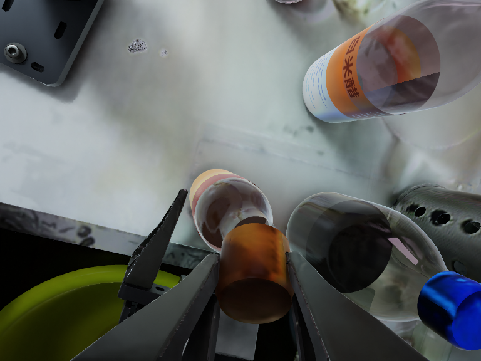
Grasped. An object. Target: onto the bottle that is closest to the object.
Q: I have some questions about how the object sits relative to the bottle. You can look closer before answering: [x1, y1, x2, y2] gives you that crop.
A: [170, 170, 330, 330]
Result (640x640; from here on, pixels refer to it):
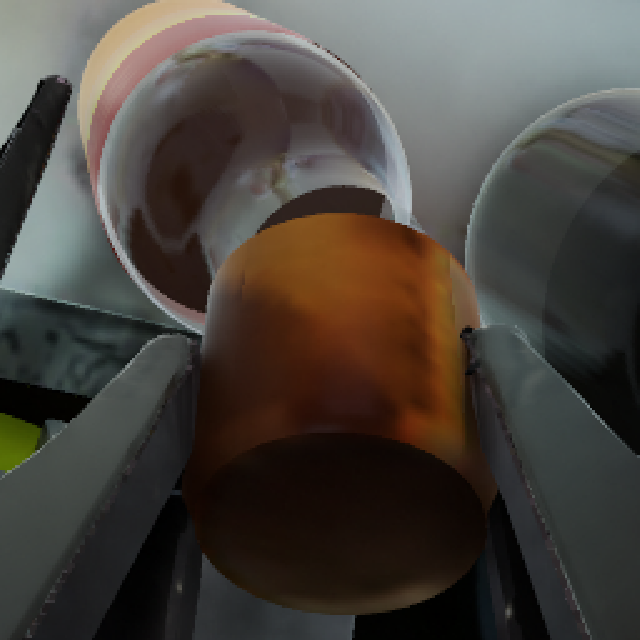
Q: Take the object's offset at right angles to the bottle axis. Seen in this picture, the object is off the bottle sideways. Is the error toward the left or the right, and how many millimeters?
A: Toward the left, 2 mm
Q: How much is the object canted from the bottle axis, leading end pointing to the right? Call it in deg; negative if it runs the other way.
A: 13
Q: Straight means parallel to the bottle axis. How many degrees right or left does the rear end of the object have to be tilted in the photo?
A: 13° right.
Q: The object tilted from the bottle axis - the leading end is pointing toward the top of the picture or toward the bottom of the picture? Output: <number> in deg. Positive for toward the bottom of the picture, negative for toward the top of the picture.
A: -27
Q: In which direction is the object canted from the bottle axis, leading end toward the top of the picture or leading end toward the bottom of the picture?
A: Up
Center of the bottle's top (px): (338, 286)
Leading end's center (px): (342, 316)
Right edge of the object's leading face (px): (476, 330)
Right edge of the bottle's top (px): (437, 280)
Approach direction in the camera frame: [-0.20, -0.11, 0.97]
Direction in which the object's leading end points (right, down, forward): [0.05, -0.54, 0.84]
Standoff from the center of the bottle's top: 10 mm
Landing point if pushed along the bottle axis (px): (322, 290)
